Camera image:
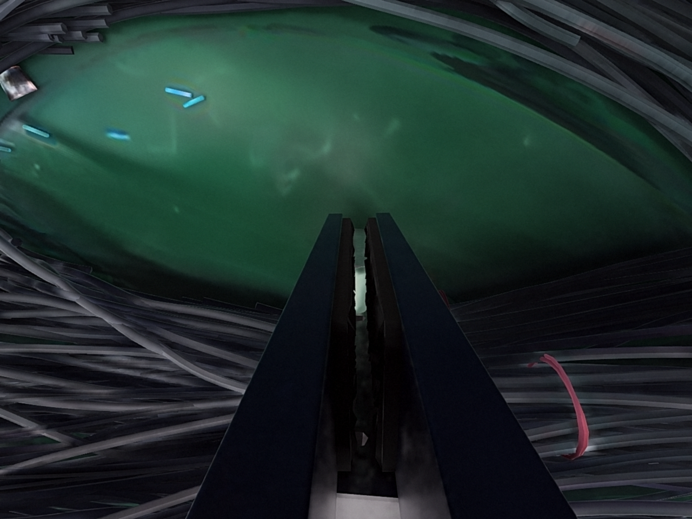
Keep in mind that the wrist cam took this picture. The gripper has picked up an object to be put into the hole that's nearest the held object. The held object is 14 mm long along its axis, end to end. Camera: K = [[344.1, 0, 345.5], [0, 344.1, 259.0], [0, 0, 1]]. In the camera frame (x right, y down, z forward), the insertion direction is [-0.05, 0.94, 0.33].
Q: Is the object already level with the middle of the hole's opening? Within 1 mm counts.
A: yes
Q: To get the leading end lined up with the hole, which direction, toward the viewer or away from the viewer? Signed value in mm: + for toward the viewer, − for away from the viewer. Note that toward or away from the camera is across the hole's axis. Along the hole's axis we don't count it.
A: 2
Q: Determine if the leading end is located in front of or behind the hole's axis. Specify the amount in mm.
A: behind, 2 mm
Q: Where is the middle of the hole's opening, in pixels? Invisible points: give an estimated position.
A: (356, 318)
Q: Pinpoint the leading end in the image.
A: (359, 314)
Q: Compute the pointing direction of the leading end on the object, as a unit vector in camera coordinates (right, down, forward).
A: [0.00, 0.95, 0.32]
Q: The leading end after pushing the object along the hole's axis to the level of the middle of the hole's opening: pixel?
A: (359, 314)
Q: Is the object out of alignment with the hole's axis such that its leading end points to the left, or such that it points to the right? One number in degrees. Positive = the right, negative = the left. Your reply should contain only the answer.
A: 3
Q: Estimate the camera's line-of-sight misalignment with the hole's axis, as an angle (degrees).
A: 61 deg
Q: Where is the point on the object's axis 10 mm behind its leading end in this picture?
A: (359, 281)
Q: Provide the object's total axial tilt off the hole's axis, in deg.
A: 3 deg
